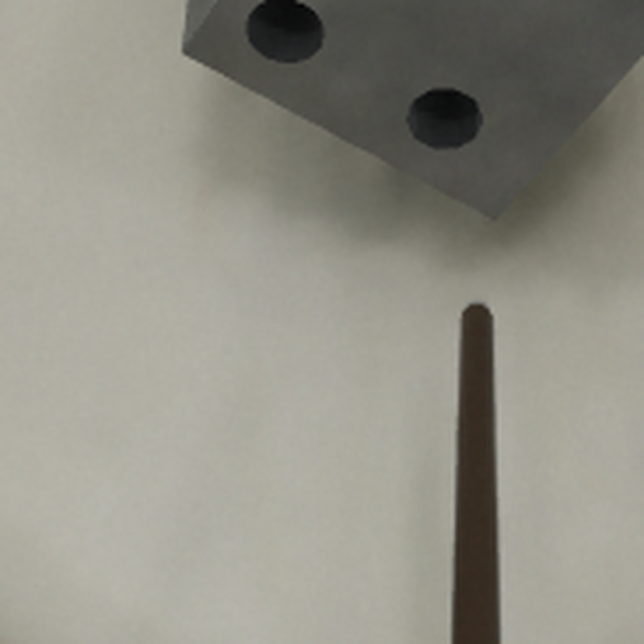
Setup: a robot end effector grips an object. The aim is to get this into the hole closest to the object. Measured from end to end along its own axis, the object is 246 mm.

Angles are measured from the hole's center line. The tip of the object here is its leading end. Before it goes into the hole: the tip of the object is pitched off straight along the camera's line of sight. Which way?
Away from the lens
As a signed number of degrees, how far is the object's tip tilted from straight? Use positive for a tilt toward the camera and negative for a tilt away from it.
-7.5°
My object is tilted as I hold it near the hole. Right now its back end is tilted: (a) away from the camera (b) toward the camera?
b
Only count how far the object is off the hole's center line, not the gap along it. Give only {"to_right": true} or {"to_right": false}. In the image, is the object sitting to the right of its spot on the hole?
{"to_right": true}
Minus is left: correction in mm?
-5 mm
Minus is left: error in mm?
5 mm
